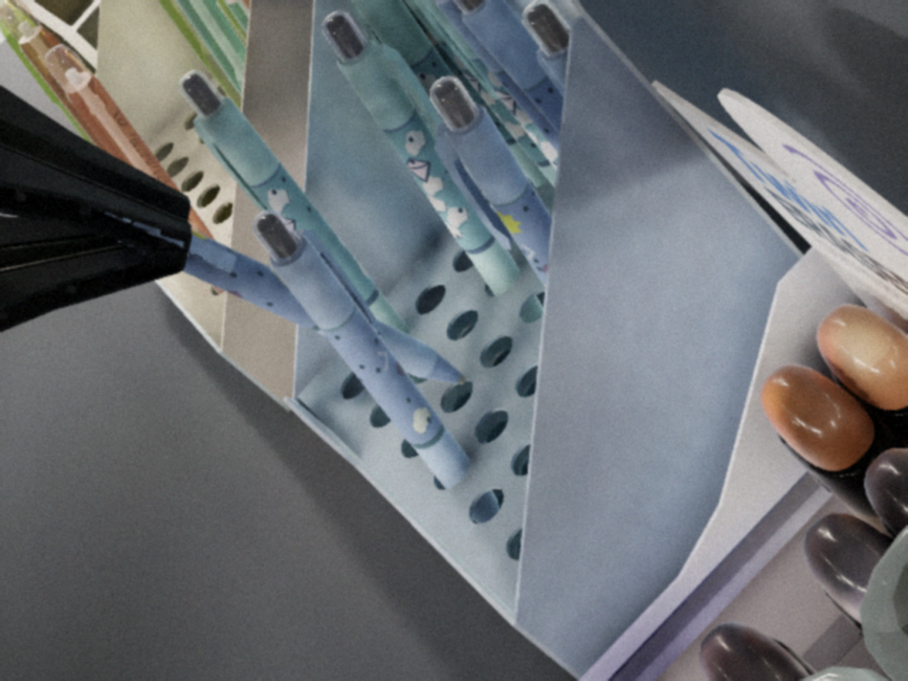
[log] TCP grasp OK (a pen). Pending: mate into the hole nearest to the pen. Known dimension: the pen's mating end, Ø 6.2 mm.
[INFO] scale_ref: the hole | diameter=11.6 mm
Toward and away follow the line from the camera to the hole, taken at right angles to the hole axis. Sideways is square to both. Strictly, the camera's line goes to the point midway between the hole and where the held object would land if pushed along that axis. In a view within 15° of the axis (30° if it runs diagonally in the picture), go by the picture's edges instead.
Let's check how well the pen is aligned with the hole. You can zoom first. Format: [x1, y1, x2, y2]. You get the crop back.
[360, 260, 510, 410]
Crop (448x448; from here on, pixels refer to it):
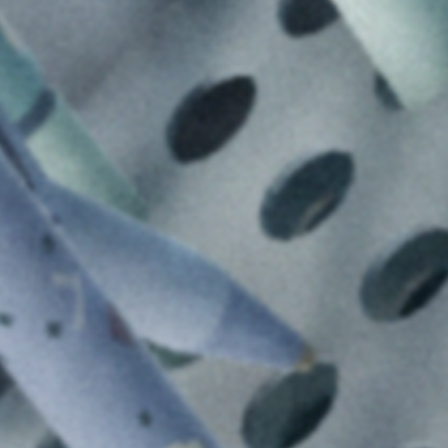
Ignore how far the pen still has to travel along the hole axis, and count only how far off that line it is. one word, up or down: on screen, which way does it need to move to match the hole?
down
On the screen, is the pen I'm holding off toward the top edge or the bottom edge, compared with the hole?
top
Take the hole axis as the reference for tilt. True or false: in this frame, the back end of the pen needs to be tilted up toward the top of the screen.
True
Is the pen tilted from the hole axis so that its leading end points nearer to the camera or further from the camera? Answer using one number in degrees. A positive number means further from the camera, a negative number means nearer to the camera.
-2
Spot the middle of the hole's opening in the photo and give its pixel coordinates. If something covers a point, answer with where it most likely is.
(290, 406)
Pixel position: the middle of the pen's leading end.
(310, 360)
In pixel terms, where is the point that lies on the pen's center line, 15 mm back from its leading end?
(186, 302)
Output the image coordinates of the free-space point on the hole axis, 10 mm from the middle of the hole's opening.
(224, 348)
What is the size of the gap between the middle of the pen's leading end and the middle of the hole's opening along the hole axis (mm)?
0.8
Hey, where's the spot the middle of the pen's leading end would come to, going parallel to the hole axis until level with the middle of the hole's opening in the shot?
(315, 364)
